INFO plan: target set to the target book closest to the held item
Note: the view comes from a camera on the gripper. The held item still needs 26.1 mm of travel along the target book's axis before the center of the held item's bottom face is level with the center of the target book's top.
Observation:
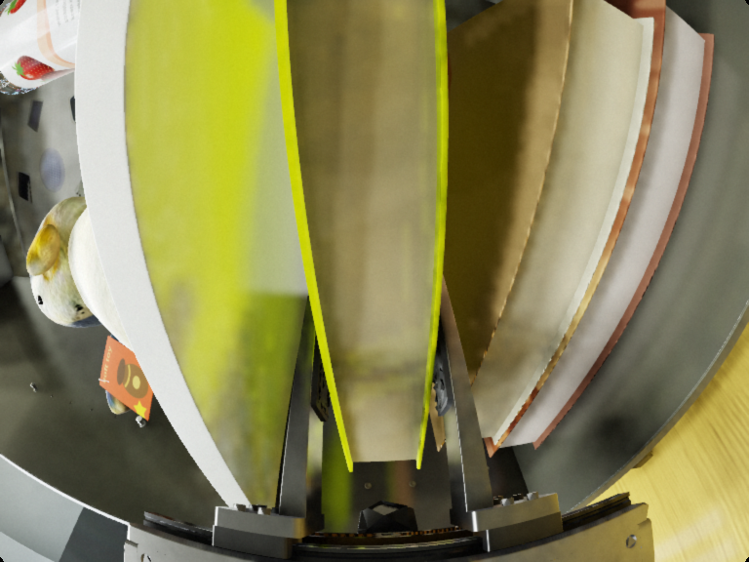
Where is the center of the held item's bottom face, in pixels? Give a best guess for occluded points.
x=410, y=207
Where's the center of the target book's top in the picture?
x=448, y=212
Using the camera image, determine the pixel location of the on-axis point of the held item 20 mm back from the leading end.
x=373, y=208
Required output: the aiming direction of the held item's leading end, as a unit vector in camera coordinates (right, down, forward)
[1.00, -0.05, -0.01]
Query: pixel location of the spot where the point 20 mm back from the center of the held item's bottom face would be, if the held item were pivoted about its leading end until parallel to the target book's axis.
x=373, y=204
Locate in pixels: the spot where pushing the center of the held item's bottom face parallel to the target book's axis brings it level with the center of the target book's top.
x=455, y=211
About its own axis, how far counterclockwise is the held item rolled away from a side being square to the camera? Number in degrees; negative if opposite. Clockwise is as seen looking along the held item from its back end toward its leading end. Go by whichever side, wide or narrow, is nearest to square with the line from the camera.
-18
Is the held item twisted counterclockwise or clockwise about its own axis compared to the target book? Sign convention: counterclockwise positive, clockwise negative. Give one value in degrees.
1
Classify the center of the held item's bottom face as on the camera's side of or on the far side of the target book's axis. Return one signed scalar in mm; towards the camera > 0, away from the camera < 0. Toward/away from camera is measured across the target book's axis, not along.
12
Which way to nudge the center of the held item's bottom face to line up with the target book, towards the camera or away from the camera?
Away
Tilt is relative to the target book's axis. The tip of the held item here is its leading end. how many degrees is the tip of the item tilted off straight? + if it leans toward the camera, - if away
+5°
